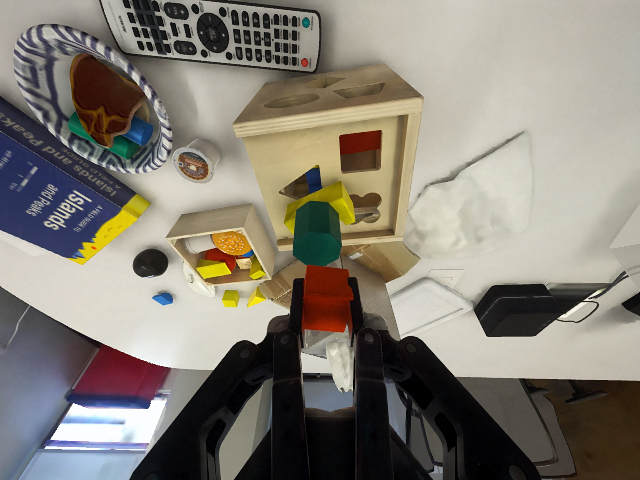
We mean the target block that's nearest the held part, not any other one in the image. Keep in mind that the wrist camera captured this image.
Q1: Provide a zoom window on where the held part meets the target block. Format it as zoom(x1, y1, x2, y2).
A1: zoom(260, 200, 400, 340)
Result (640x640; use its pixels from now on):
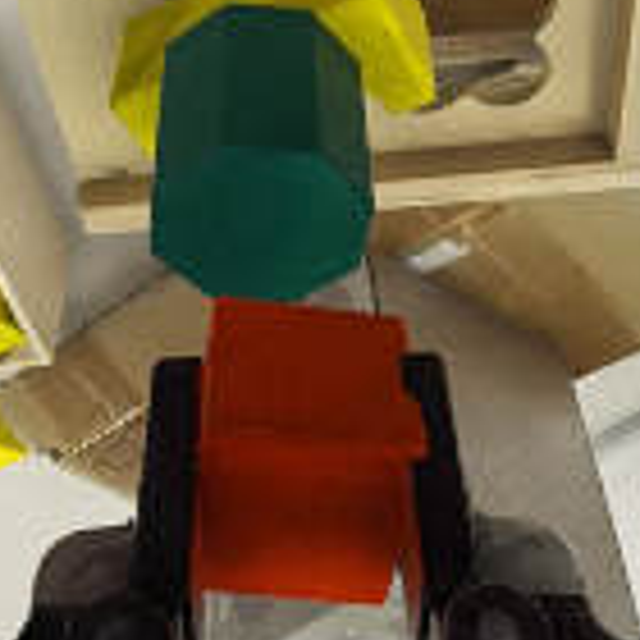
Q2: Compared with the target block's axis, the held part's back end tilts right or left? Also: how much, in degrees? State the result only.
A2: Right, 1°
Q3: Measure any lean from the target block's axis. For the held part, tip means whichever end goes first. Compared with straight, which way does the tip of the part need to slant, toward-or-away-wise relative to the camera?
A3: Toward the camera
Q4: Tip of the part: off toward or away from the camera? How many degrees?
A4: Away, 14°
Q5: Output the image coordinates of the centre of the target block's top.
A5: (259, 232)
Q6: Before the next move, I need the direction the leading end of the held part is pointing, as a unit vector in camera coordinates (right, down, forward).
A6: [-0.01, -0.50, 0.86]
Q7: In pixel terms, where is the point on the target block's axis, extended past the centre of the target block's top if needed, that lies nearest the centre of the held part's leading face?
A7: (256, 371)
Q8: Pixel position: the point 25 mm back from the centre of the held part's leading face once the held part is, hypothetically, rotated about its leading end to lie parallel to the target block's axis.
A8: (296, 531)
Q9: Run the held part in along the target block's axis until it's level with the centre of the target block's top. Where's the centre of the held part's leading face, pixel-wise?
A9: (294, 242)
